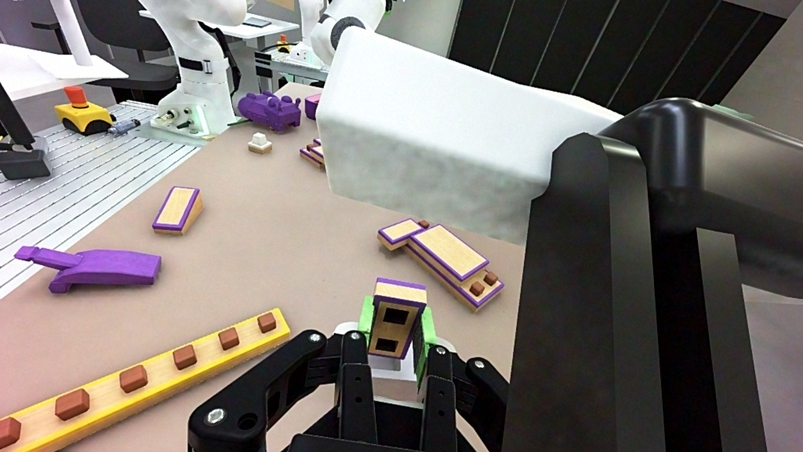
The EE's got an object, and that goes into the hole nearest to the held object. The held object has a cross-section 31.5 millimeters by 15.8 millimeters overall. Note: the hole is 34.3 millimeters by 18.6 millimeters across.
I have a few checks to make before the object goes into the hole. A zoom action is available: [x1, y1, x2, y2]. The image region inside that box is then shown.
[290, 220, 470, 400]
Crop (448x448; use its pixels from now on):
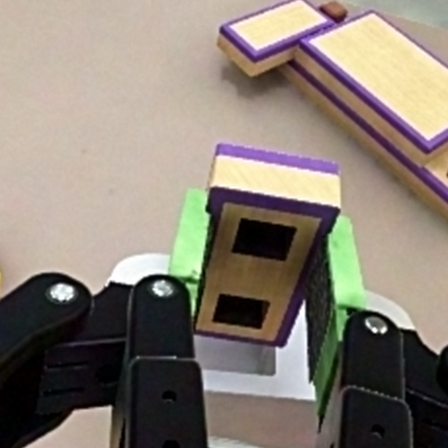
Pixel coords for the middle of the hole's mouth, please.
[223, 343]
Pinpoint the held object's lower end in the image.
[233, 317]
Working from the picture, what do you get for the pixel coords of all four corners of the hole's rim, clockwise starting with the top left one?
[174, 310], [276, 321], [276, 376], [167, 366]
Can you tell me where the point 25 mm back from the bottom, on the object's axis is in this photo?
[249, 267]
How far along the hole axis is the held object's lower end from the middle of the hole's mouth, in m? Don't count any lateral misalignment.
0.0272 m
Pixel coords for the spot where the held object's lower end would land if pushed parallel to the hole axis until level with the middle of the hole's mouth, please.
[219, 363]
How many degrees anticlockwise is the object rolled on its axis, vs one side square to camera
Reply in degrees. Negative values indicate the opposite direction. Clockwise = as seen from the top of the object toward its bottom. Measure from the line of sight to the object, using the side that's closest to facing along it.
+10.8
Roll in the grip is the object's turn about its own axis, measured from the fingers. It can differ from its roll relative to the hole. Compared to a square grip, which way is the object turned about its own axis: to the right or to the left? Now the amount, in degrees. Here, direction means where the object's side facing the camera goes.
1.2 degrees right
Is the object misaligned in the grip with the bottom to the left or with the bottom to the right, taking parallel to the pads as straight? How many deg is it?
0.3 degrees left
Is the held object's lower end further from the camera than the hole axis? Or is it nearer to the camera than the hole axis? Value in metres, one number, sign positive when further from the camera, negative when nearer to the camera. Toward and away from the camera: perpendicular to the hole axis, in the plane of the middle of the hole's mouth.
-0.0070
